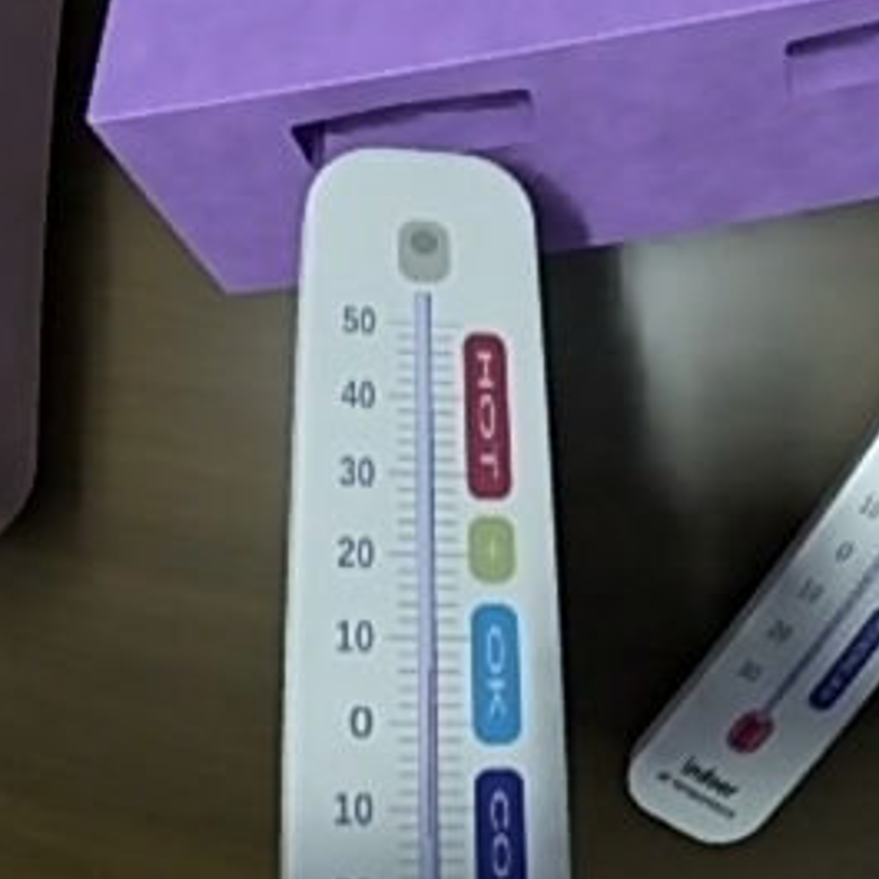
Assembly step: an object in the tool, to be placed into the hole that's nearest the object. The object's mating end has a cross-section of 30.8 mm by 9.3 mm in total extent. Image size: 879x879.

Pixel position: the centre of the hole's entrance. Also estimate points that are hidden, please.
(416, 131)

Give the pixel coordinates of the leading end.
(417, 164)

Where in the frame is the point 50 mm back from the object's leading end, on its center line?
(421, 512)

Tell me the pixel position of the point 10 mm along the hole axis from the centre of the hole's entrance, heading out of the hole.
(416, 188)

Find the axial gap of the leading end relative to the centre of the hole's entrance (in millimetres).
8 mm

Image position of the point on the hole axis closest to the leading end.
(416, 178)

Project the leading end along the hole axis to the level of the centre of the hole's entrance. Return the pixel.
(416, 116)

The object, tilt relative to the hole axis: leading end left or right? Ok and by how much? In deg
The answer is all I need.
0°

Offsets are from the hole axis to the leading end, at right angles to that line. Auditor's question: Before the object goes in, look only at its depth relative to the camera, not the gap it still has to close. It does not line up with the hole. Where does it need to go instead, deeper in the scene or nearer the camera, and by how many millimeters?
Deeper in the scene, 4 mm

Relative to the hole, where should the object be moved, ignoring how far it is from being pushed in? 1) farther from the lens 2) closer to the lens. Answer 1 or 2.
1

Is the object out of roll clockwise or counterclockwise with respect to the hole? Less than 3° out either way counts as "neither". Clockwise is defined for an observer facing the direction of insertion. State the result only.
clockwise
